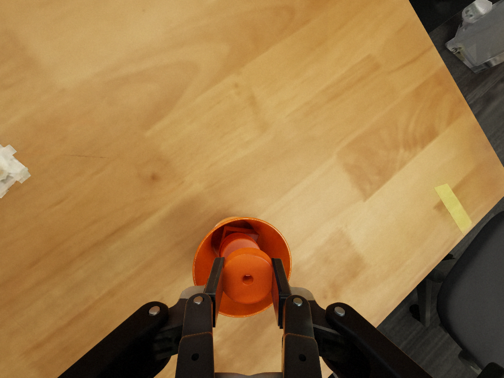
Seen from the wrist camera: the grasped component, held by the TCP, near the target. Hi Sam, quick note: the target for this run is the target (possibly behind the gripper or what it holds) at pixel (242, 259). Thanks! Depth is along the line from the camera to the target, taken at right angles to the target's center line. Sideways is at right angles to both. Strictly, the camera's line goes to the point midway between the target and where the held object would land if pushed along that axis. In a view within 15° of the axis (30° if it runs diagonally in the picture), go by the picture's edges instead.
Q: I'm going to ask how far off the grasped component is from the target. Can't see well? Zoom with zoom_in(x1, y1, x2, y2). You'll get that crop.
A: zoom_in(150, 200, 280, 330)
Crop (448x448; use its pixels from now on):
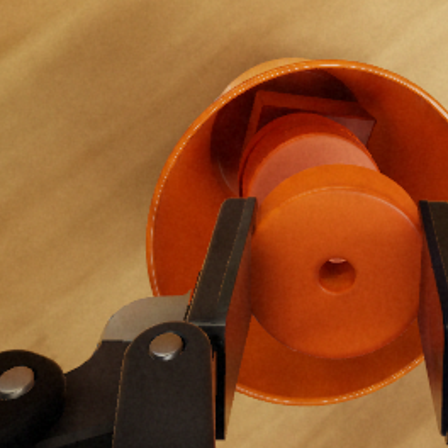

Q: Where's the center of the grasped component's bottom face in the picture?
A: (337, 245)

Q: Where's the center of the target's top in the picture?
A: (317, 205)

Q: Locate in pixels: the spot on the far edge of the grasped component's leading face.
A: (369, 319)

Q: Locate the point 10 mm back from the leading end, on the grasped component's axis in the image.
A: (337, 275)

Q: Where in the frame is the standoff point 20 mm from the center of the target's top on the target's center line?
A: (329, 235)

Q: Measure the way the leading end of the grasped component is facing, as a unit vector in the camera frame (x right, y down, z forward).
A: [-0.02, -0.18, 0.98]

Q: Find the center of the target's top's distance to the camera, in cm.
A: 18.8 cm

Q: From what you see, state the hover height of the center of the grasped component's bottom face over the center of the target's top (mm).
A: 34.4

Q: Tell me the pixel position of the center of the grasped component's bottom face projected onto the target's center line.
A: (340, 263)

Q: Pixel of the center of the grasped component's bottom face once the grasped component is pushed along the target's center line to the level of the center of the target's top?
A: (315, 190)

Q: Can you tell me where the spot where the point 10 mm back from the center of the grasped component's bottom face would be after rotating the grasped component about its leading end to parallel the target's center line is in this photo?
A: (346, 266)

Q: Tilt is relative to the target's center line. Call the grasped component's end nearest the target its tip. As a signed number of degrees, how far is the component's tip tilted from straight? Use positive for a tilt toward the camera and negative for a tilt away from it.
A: +6°

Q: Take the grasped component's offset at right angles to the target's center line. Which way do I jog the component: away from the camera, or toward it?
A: away

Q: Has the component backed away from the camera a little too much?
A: No
